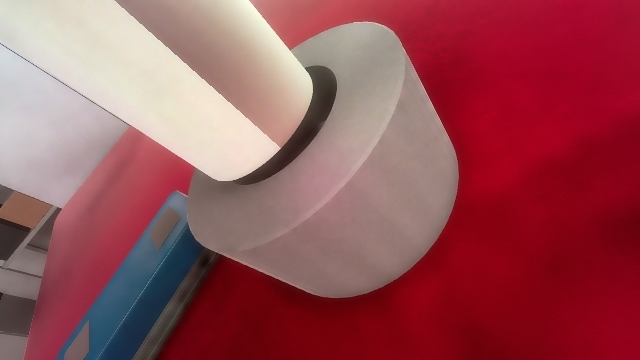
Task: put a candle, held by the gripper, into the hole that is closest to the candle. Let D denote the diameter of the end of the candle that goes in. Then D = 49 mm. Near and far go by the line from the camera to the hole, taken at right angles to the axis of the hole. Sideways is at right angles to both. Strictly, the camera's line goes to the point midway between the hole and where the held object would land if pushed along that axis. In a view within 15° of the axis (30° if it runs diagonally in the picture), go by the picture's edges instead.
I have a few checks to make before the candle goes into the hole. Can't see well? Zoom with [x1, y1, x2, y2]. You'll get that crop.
[30, 0, 390, 360]
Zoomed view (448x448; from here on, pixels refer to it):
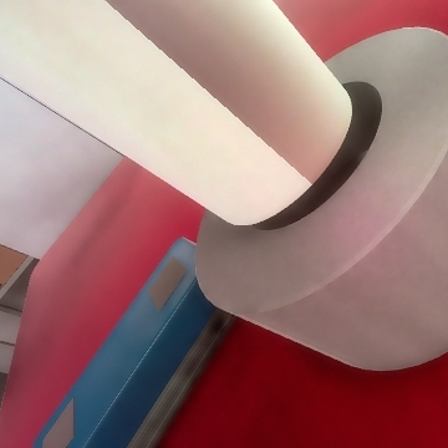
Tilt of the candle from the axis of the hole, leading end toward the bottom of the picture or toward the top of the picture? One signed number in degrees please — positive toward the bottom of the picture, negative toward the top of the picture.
1
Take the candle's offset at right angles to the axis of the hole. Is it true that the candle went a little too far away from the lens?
Yes
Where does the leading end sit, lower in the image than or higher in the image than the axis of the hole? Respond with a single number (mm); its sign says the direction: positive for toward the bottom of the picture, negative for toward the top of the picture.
4.5
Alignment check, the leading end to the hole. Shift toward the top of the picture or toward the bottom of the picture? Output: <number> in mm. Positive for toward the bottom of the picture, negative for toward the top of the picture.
-4.5
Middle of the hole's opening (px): (305, 151)
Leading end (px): (285, 155)
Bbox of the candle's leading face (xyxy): [227, 91, 354, 227]
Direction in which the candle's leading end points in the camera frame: [0.59, 0.53, 0.61]
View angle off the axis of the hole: 65°
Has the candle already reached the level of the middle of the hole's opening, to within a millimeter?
Yes
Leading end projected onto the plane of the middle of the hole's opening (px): (287, 157)
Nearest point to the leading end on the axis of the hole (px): (303, 149)
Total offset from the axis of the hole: 7.3 mm
